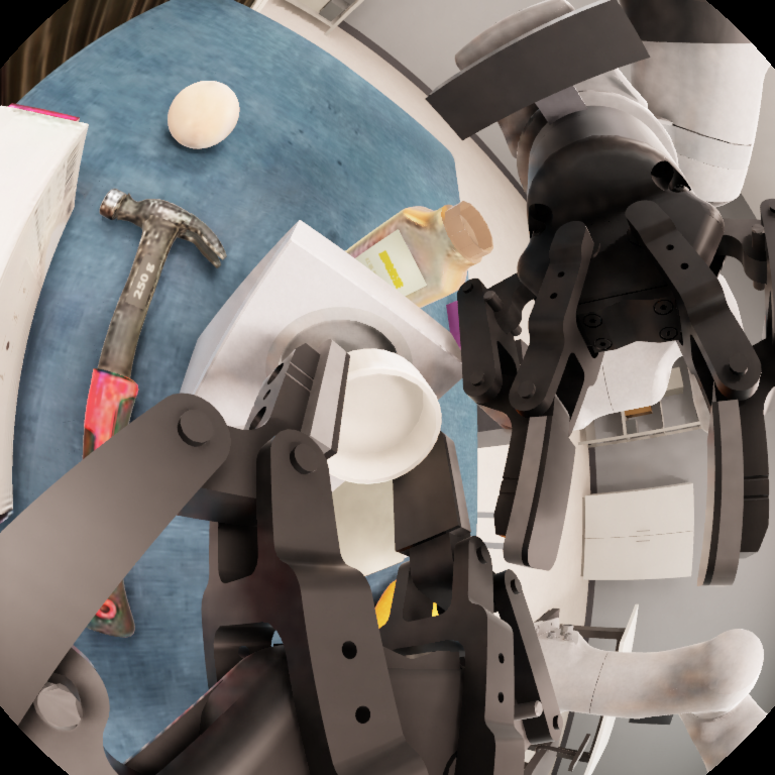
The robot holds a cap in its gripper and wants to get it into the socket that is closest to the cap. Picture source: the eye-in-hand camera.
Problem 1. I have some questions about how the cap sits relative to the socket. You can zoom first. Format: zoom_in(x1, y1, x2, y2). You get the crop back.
zoom_in(190, 260, 490, 560)
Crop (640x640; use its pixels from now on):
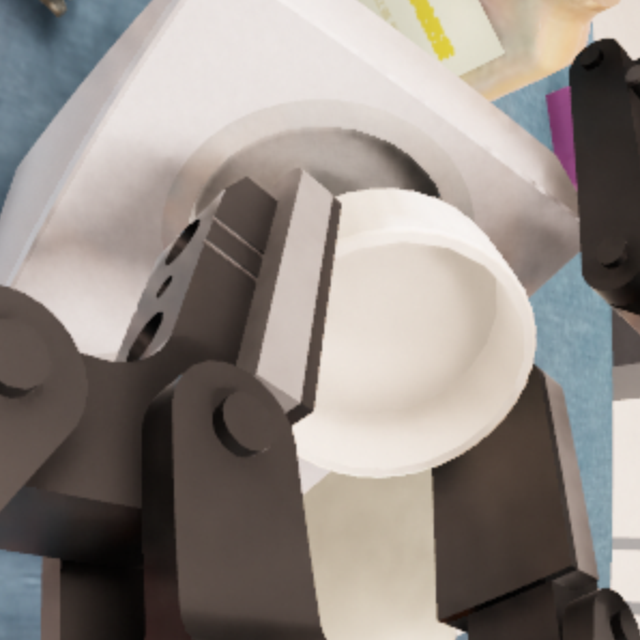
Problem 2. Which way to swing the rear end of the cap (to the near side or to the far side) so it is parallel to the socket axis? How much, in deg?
11.0 deg to the far side
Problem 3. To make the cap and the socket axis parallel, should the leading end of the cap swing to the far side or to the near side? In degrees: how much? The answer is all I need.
11.0 deg to the near side
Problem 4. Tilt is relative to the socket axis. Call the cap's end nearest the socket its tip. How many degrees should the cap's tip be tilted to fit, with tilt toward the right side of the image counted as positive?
3.6°
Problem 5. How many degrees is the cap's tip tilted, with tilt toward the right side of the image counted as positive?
-3.6°
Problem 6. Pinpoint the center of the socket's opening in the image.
(319, 244)
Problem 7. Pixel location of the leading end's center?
(376, 310)
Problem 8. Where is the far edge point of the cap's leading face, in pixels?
(386, 413)
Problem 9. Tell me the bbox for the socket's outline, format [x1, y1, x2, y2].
[188, 126, 448, 340]
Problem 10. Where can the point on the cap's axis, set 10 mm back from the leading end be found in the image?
(387, 345)
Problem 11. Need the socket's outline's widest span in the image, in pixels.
260
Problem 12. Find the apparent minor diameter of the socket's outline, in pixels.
213
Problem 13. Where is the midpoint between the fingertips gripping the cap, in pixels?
(391, 343)
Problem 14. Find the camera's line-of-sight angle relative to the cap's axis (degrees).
31.3
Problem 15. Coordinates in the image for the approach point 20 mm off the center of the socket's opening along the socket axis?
(323, 325)
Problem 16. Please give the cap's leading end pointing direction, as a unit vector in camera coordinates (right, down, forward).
[-0.20, -0.45, 0.87]
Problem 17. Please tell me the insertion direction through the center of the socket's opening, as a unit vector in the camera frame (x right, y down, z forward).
[-0.14, -0.62, 0.77]
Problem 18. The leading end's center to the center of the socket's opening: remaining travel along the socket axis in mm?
16.7 mm
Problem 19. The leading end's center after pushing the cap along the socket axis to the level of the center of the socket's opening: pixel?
(367, 245)
